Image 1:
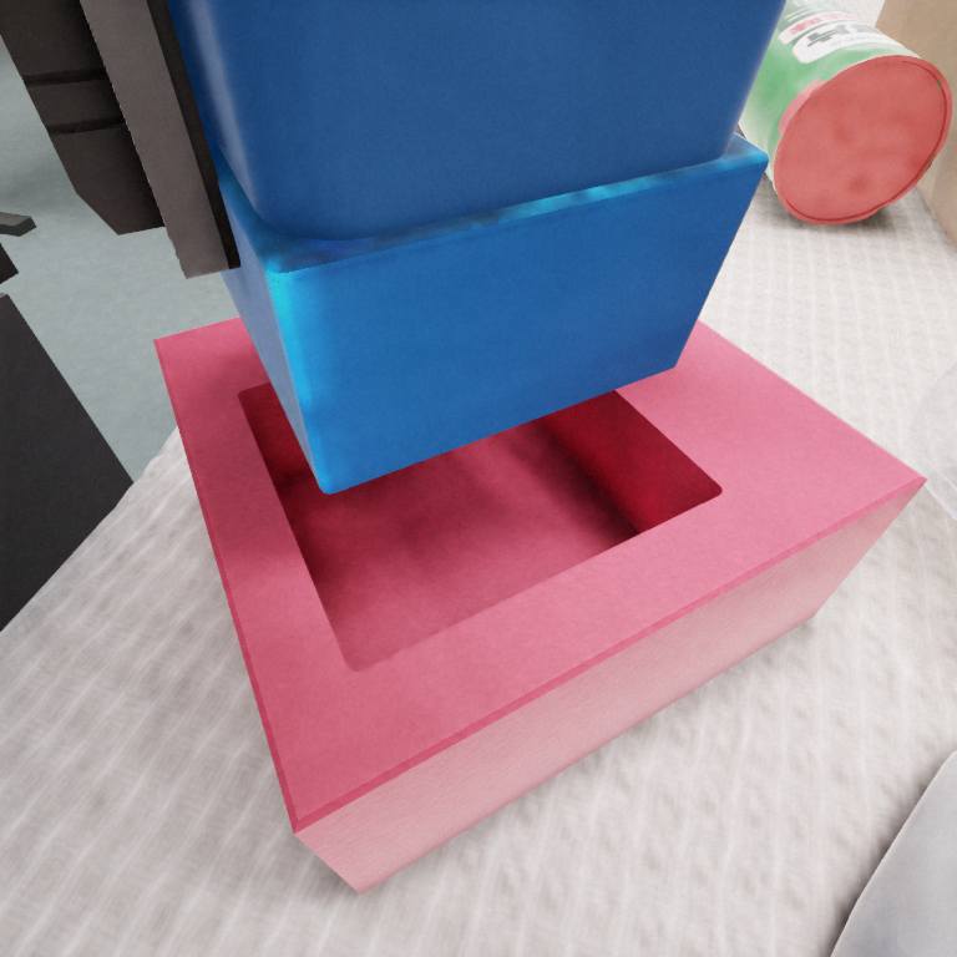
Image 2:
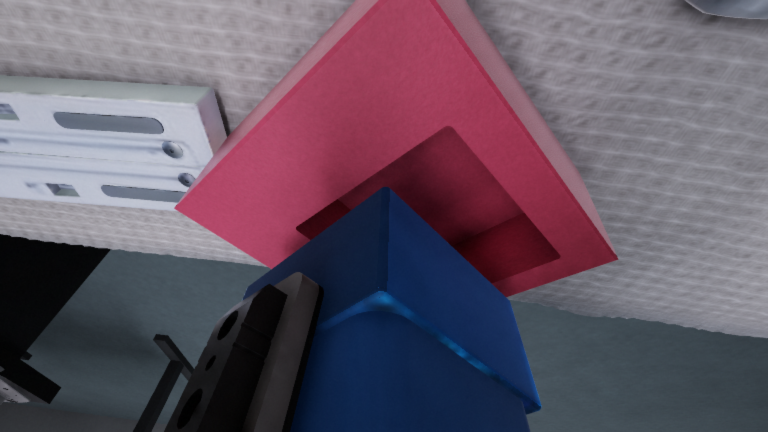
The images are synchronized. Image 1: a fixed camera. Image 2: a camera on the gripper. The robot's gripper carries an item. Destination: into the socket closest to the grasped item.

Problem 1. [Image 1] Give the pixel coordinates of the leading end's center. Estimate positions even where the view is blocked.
(433, 304)
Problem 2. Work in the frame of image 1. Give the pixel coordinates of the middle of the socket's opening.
(459, 437)
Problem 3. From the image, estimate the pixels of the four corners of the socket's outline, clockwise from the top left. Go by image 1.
(235, 392), (521, 304), (726, 491), (350, 675)
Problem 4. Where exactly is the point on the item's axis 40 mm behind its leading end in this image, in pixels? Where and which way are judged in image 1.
(435, 46)
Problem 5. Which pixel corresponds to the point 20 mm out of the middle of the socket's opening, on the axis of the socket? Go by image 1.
(455, 349)
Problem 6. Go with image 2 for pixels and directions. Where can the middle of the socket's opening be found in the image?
(426, 242)
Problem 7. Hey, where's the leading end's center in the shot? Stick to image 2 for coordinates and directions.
(379, 295)
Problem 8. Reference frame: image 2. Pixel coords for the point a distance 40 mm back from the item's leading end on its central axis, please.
(373, 420)
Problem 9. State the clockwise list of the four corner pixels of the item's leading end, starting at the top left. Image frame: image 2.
(245, 288), (386, 184), (511, 302), (374, 365)
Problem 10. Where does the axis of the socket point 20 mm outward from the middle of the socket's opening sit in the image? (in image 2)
(424, 289)
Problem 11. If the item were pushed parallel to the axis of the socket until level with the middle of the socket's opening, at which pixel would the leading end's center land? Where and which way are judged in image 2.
(384, 254)
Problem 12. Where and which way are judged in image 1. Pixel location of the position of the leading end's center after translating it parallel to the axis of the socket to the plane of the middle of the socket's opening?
(439, 382)
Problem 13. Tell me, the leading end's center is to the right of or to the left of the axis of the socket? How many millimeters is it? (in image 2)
left, 14.8 mm
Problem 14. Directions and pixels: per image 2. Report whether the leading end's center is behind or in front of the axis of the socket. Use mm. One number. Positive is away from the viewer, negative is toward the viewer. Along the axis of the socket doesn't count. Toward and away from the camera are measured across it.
+8.7
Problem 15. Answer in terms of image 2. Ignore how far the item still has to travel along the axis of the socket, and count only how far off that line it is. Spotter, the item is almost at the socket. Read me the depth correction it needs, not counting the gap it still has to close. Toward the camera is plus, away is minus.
+8.7 mm
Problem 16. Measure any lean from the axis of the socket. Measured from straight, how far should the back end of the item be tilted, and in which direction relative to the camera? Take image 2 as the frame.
6°, away from the camera
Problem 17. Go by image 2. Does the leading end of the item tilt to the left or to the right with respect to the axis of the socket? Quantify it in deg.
left, 4 deg
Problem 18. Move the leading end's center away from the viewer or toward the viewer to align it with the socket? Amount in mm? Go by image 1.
toward, 16.9 mm
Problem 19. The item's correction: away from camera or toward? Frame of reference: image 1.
Toward the camera.
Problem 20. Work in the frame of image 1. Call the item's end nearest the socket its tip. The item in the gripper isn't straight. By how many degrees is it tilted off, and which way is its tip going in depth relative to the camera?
6°, tip away from the camera
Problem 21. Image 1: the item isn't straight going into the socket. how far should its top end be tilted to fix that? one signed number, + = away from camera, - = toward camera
+6°
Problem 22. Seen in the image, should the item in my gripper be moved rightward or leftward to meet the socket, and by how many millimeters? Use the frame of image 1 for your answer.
Rightward, 3.4 mm
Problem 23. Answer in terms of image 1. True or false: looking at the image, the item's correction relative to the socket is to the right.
True
